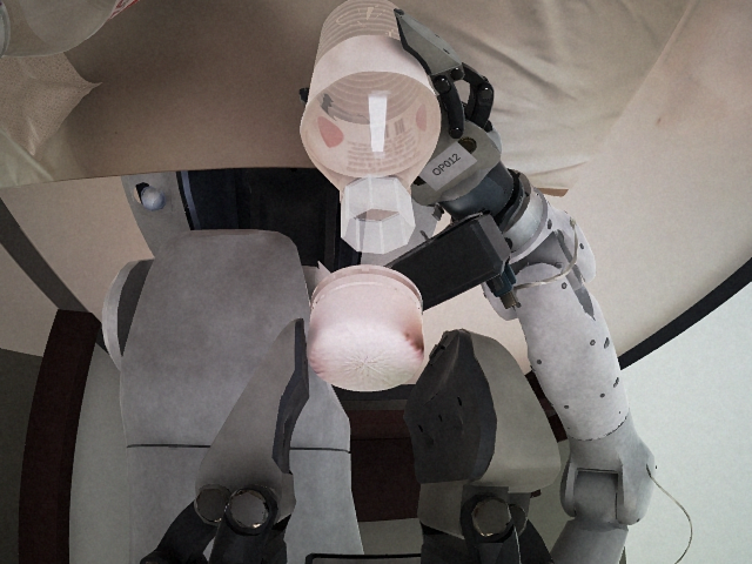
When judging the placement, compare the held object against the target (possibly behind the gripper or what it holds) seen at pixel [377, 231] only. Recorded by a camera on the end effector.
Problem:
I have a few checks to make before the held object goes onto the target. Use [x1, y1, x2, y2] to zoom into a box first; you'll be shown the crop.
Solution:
[240, 160, 500, 420]
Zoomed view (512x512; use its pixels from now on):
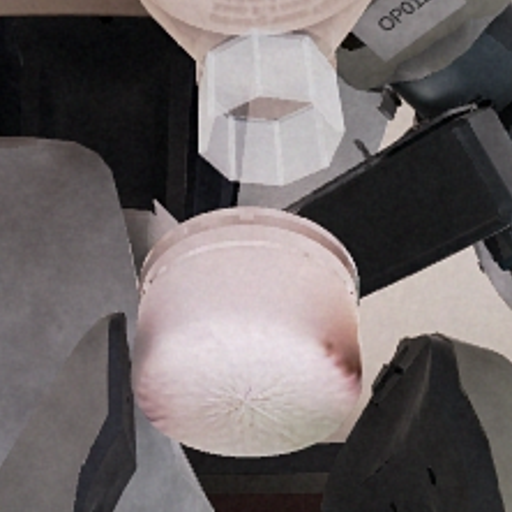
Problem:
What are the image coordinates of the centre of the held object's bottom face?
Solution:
(249, 293)
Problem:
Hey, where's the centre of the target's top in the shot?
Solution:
(271, 141)
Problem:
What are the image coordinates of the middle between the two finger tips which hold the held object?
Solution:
(249, 316)
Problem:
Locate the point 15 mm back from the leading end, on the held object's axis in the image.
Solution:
(247, 371)
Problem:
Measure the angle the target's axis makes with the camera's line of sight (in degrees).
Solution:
50°
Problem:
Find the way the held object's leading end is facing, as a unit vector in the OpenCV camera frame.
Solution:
[0.00, -0.66, 0.76]
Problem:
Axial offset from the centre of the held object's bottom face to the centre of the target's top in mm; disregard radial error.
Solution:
34 mm
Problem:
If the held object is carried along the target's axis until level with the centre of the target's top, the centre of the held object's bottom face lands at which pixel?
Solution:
(241, 125)
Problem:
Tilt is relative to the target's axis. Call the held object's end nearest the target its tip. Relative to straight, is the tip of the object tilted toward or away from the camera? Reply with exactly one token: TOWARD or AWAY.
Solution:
AWAY
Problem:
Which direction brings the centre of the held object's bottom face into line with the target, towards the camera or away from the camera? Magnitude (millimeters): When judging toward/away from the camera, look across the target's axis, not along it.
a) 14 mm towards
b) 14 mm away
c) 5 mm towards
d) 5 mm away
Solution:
d
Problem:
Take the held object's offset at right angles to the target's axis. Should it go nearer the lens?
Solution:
No
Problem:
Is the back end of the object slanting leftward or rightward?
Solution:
It slants leftward.
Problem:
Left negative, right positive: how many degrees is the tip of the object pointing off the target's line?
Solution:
2°
